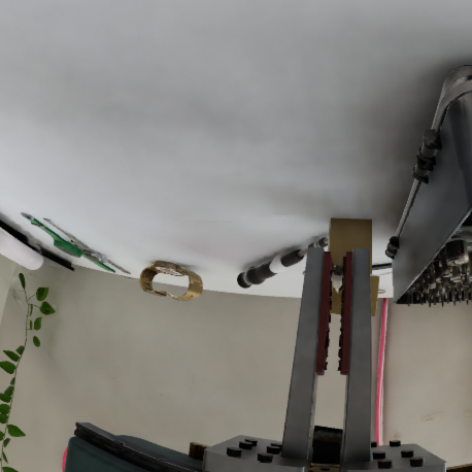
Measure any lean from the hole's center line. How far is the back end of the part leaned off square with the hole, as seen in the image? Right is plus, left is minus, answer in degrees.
2°
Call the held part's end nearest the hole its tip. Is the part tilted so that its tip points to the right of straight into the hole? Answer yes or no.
no
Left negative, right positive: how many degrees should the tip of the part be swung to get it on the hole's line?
2°
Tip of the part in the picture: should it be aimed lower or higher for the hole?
higher
